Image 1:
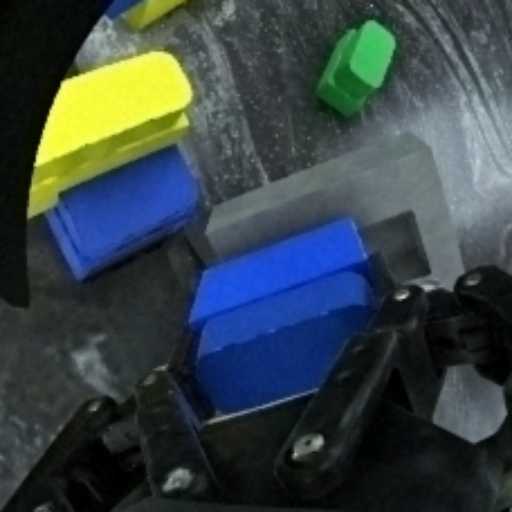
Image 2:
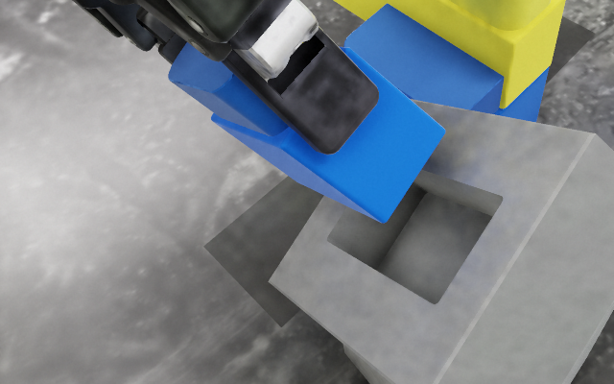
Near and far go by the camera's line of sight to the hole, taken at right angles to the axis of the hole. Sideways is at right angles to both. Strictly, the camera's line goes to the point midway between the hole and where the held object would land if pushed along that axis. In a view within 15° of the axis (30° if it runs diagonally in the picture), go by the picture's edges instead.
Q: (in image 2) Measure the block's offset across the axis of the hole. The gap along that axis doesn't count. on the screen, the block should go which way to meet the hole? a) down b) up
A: a
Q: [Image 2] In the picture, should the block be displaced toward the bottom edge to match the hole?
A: Yes
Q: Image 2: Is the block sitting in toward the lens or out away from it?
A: out
